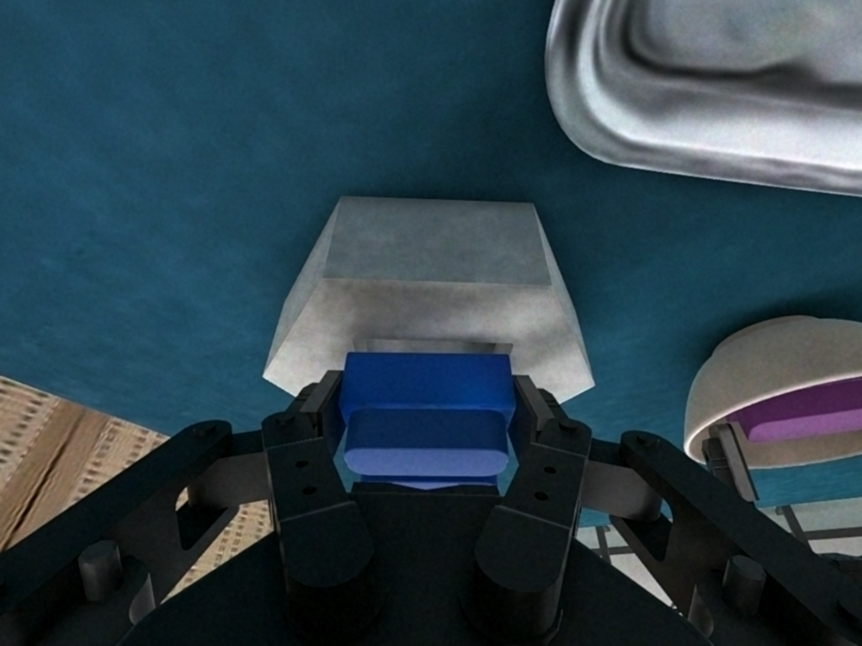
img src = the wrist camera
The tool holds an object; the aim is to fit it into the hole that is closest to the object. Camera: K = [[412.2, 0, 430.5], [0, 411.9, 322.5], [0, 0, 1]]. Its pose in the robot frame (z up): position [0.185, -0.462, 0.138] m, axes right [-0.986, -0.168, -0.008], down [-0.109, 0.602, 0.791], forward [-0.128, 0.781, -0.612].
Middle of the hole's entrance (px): (430, 382)
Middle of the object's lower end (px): (428, 392)
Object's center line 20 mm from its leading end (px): (427, 436)
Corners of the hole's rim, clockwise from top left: (352, 338), (514, 343), (489, 415), (366, 412)
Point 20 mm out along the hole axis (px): (430, 423)
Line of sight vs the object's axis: 61 degrees
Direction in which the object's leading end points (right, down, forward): [0.01, -0.78, 0.63]
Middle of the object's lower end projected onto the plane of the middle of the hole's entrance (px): (428, 375)
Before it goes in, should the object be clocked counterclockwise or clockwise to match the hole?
clockwise
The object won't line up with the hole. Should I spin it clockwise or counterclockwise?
Spin it 2° clockwise.
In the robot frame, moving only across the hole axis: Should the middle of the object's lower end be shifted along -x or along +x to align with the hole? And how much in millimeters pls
1.9 mm -x
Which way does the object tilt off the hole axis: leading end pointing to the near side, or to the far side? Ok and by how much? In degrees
1 degree to the far side
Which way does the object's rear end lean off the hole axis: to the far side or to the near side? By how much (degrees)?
1 degree to the near side
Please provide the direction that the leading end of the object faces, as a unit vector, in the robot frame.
[-0.01, 0.02, -1.00]
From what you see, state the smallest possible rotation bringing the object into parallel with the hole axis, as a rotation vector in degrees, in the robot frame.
[-1, -1, 0]
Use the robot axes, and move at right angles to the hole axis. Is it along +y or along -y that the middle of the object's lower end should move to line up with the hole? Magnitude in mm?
6.1 mm +y
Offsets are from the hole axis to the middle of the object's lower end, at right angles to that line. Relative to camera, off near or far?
Near
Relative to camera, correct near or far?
Far
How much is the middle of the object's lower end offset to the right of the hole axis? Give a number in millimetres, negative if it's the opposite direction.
-0.9
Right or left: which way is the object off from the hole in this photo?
It's off to the left.
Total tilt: 1 degree
